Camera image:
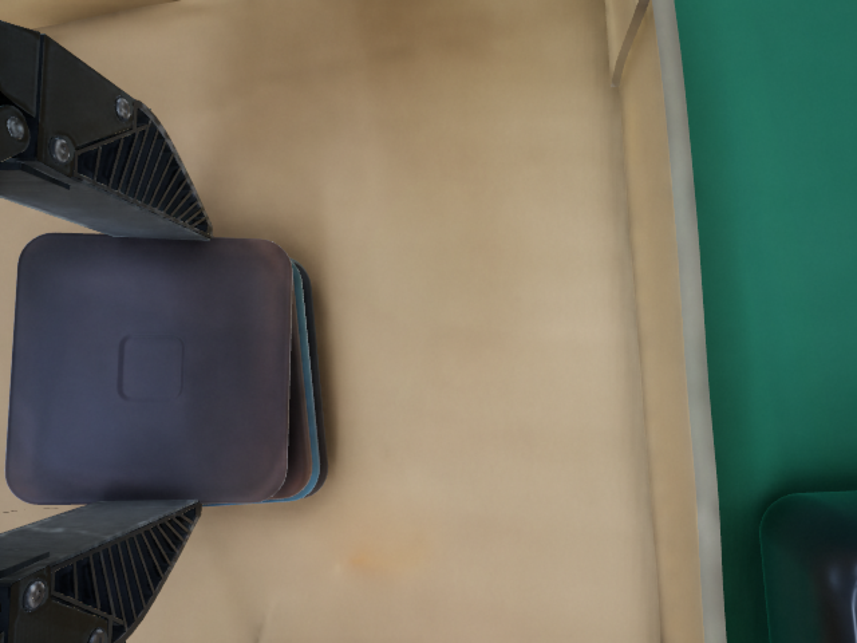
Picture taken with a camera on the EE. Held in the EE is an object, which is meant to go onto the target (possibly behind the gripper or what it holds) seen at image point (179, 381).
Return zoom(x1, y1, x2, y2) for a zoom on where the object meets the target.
zoom(0, 90, 510, 600)
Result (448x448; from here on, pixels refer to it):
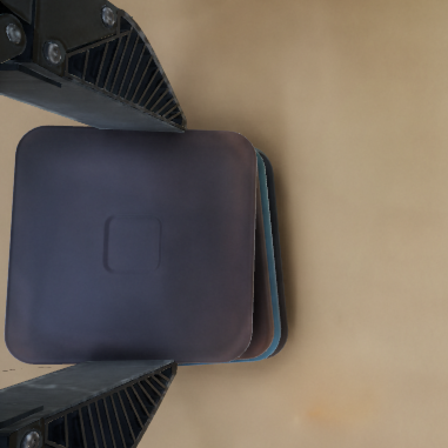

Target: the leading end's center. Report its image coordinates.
[136, 243]

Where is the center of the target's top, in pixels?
[157, 255]

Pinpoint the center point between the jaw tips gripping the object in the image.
[161, 244]

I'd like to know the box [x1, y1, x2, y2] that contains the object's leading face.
[5, 125, 258, 364]

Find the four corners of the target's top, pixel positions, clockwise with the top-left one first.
[50, 160], [250, 133], [273, 358], [69, 373]

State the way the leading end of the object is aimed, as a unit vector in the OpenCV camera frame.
[-0.10, 0.08, 0.99]

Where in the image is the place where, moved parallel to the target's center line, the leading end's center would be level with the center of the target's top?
[156, 242]

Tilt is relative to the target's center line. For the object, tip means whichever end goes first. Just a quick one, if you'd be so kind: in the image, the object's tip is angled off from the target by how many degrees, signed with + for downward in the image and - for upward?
+2°

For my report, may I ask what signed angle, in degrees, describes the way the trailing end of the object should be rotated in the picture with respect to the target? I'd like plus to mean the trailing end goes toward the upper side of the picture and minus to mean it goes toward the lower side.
-2°

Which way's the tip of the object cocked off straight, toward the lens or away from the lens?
Away

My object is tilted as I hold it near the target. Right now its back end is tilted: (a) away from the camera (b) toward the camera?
b

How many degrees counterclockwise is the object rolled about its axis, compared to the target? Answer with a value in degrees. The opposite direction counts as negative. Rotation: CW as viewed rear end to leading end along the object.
-7

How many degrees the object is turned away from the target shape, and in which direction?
7° clockwise

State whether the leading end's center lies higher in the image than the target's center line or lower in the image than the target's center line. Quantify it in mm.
Higher, 4.7 mm
